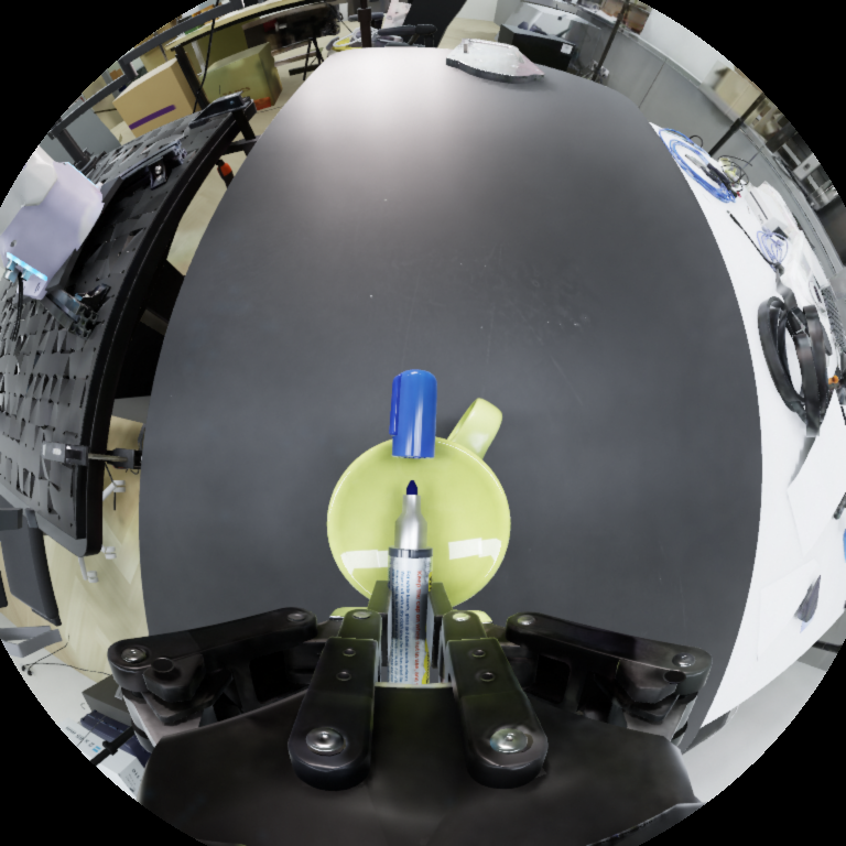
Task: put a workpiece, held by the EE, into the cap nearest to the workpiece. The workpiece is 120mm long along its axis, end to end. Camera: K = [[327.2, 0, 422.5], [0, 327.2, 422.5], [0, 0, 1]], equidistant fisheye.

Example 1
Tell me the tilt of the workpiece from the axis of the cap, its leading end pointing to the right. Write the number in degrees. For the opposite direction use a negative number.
-1
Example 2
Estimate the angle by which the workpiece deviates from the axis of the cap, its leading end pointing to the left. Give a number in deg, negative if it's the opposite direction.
+1
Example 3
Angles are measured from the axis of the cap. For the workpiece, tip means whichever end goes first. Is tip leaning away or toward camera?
away
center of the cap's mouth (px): (413, 457)
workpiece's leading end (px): (412, 479)
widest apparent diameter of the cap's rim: 32 px
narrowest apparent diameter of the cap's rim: 2 px
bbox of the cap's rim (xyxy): [397, 456, 428, 458]
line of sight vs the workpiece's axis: 85°
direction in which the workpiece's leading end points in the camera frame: [0.02, -0.96, 0.26]
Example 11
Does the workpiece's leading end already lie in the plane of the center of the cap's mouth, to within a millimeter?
no
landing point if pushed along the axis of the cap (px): (413, 457)
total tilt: 6°
